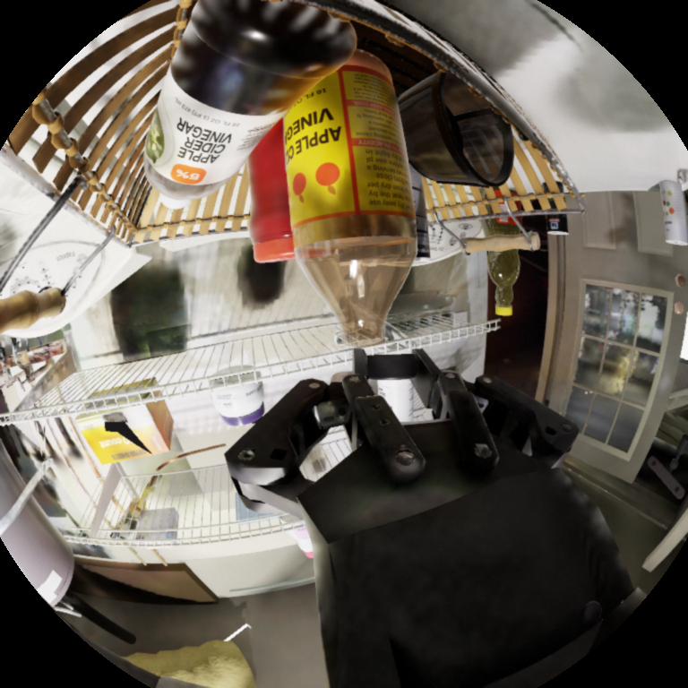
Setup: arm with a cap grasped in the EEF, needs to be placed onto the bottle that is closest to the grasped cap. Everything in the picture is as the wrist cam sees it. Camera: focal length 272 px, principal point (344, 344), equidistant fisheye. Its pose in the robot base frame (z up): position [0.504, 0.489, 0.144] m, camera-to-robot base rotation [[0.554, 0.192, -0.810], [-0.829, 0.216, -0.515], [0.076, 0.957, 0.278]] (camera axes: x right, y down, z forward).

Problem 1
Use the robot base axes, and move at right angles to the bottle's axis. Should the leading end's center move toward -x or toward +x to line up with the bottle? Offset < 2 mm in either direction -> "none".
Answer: -x
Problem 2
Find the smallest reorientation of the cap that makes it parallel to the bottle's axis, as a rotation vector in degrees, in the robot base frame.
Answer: [14, -15, 0]
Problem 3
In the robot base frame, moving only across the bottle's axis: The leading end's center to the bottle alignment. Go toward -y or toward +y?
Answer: +y
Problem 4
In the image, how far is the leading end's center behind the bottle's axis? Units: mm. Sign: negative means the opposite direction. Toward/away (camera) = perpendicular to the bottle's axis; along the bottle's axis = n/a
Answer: -4
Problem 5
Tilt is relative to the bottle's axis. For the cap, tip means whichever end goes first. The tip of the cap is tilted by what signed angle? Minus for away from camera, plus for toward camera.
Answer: -21°
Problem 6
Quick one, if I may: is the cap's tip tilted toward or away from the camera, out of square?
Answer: Away
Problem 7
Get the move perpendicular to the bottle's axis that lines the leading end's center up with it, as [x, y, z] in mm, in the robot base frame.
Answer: [-13.1, 9.4, 0.0]
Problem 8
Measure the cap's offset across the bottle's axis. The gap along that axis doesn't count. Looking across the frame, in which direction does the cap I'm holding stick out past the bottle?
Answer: To the right.
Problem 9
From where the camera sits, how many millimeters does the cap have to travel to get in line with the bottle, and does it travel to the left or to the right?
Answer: 16 mm, to the left
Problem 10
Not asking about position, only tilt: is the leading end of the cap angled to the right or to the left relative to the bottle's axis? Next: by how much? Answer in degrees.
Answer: 1° right
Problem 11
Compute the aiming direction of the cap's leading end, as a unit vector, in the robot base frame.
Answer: [-0.26, -0.24, -0.94]
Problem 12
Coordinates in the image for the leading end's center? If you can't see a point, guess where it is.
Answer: (390, 354)
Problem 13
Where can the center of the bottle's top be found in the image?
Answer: (363, 340)
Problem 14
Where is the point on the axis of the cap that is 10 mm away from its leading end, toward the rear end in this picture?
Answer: (391, 371)
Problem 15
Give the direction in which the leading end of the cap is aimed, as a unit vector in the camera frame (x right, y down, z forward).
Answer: [-0.02, -1.00, 0.07]
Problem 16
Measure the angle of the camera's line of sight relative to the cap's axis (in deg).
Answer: 88
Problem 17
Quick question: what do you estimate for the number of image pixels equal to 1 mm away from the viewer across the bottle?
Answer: 0.5
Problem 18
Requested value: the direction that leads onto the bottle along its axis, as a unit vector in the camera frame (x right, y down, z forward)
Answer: [-0.08, -0.96, -0.28]
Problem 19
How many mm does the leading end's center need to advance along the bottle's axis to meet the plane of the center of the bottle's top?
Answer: 8 mm
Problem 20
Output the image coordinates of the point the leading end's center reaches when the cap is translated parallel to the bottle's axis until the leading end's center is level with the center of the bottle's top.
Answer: (390, 341)
